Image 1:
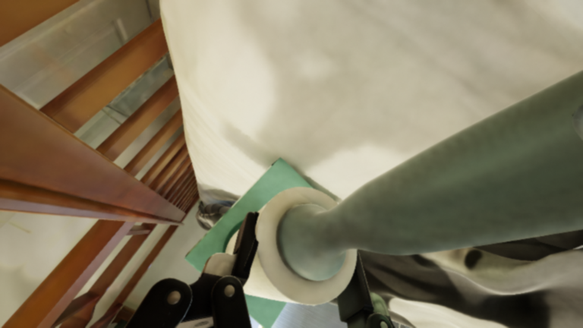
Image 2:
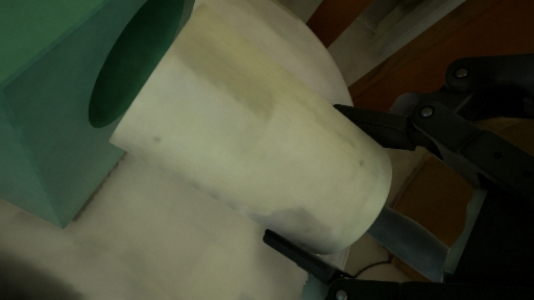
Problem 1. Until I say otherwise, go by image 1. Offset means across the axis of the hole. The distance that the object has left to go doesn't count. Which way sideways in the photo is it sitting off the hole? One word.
right
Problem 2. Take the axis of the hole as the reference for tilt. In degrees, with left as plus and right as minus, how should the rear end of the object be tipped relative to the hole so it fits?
+3.2°
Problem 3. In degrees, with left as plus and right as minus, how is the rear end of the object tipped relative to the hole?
-3.2°
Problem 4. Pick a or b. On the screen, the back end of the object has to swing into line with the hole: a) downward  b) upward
a
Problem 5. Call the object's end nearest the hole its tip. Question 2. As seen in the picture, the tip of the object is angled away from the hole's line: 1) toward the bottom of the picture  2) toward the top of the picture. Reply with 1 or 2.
1
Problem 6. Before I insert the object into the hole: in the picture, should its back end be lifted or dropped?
Dropped
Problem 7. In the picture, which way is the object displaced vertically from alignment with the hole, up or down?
Down
